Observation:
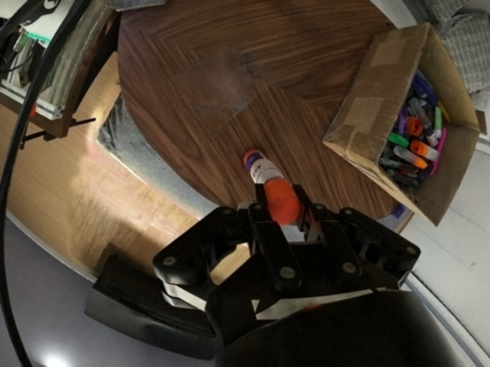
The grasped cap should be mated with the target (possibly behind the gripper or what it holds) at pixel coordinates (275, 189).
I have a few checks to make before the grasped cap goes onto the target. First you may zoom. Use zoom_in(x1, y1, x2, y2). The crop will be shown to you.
zoom_in(230, 150, 330, 250)
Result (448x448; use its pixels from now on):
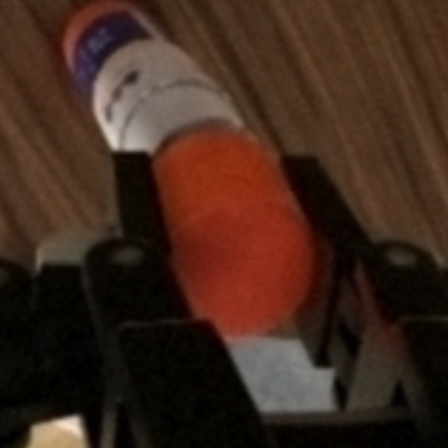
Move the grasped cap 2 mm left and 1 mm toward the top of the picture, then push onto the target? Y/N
No. That move goes the wrong way. Tilt the grasped cap's back end 6° right and 3° toward the top of the picture, pivoting on its leading end. Shift the grasped cap 2 mm right and 1 mm toward the top of the picture. Then slide it straight on.
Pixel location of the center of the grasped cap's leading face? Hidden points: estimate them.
(211, 198)
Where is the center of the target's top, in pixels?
(206, 176)
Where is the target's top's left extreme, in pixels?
(144, 180)
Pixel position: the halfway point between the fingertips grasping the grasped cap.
(210, 201)
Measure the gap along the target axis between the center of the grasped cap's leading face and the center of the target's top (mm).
9 mm
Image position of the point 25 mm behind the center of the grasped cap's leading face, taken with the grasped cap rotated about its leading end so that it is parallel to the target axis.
(255, 263)
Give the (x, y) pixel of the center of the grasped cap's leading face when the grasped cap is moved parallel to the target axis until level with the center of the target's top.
(198, 179)
